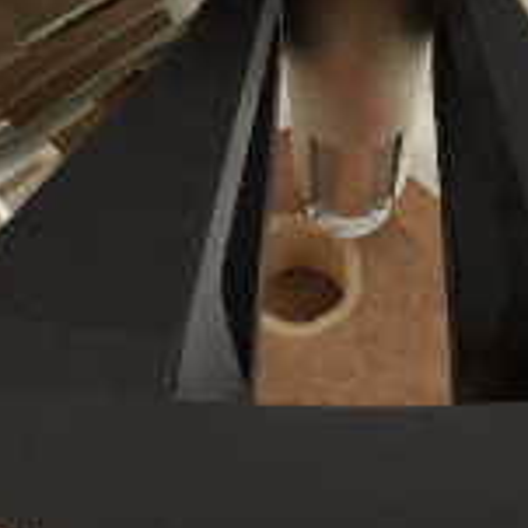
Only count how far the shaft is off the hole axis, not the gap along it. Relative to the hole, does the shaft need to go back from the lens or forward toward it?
Forward toward the lens, 9.7 mm.
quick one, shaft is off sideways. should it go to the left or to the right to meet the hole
to the left
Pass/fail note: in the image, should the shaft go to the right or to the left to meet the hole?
To the left
